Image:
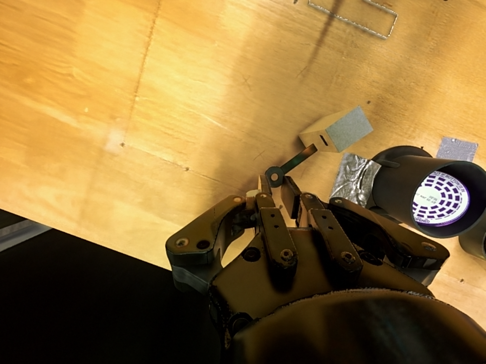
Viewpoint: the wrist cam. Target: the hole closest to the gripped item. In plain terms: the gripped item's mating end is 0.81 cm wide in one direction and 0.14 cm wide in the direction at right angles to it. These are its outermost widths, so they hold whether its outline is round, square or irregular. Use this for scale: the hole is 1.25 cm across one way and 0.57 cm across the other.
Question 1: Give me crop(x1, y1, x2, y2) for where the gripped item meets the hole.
crop(260, 90, 360, 190)
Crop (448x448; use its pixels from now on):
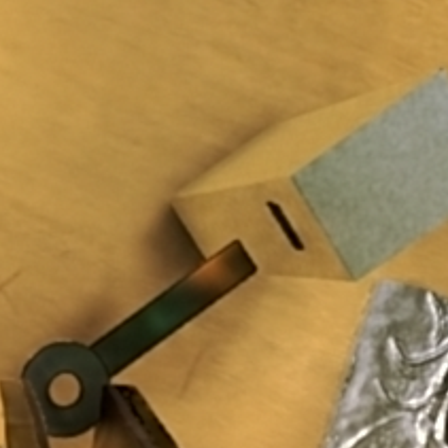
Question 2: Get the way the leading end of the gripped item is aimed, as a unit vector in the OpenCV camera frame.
[0.80, -0.60, -0.07]
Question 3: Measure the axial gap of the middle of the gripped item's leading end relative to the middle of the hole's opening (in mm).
12
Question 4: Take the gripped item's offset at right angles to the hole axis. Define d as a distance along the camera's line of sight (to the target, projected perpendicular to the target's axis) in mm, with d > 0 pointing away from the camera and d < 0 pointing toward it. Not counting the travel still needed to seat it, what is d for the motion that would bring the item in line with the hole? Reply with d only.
10
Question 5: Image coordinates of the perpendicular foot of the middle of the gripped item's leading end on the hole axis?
(235, 260)
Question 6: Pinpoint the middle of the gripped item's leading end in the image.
(249, 253)
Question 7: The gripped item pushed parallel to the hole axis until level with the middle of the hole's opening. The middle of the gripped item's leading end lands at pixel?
(301, 217)
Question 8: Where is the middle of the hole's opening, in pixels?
(285, 226)
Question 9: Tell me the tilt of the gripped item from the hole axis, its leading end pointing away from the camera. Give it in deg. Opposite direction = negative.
2
